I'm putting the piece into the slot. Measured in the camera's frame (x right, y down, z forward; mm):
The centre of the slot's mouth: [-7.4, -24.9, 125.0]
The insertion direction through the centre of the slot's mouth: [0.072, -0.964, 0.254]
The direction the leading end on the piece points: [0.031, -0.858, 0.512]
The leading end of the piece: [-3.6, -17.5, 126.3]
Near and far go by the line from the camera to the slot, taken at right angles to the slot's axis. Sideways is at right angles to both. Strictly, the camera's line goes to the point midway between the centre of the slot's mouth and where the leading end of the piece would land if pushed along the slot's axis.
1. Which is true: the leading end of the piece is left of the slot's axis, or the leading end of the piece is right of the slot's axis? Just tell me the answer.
right

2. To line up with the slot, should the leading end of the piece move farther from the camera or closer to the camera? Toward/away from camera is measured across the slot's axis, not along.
closer

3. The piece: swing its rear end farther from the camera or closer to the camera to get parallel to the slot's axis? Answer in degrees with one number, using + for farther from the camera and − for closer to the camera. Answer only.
16.2

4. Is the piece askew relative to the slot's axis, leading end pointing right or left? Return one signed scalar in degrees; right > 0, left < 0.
-0.9
